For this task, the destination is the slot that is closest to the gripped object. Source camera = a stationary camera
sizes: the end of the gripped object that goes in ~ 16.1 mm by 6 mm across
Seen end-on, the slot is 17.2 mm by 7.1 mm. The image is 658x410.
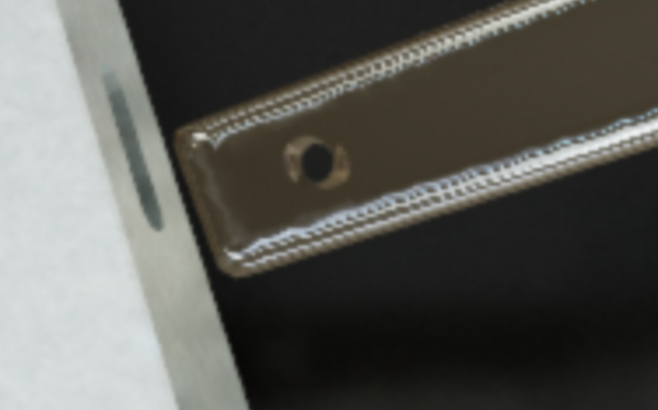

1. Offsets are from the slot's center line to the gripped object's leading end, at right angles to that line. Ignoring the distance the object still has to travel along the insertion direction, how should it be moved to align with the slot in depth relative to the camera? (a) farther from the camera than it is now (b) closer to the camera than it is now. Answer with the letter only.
b
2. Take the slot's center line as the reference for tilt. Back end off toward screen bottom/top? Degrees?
Toward screen top, 4°
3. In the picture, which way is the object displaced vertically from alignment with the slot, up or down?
Down
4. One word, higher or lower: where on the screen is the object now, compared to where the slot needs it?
lower
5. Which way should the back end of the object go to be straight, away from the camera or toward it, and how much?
Away from the camera, 7 degrees.
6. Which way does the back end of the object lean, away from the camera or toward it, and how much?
Toward the camera, 7 degrees.
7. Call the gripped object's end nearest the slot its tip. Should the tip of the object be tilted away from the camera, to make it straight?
No
